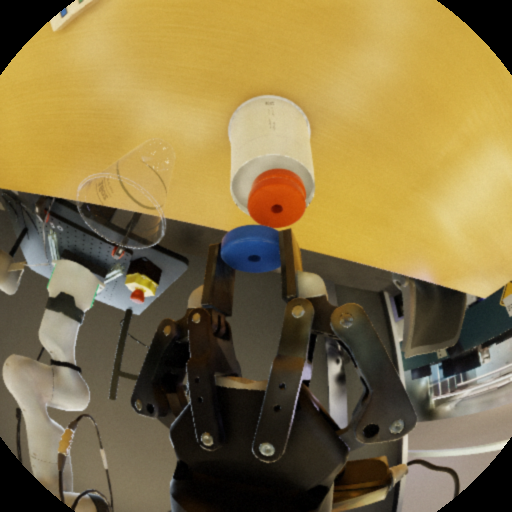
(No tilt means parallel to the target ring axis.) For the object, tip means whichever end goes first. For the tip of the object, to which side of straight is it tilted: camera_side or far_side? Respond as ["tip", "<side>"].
["tip", "camera_side"]

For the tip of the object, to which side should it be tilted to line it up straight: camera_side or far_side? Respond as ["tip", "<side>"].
["tip", "far_side"]

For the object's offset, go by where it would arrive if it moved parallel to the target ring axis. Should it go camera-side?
Yes.

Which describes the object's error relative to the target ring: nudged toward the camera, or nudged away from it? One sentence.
It's nudged away from the camera.

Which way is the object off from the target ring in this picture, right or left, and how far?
Left, 13.4 mm

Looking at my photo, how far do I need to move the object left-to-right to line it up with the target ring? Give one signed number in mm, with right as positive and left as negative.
+13.4 mm
